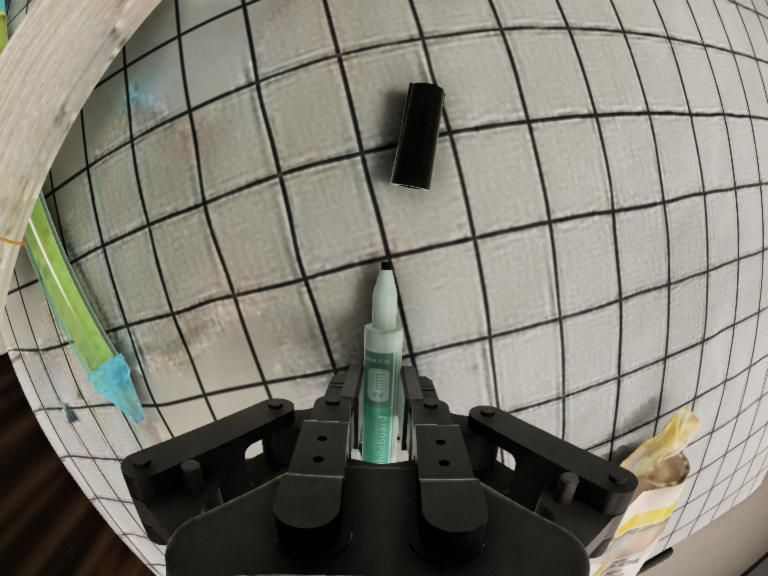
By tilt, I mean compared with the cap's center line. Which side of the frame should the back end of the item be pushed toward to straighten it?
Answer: Left

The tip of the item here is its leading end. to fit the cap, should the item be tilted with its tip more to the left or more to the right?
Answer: right

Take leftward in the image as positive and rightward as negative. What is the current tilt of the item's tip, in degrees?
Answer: 8°

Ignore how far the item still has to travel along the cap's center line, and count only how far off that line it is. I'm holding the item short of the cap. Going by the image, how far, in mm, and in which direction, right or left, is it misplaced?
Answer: 4.1 mm, left
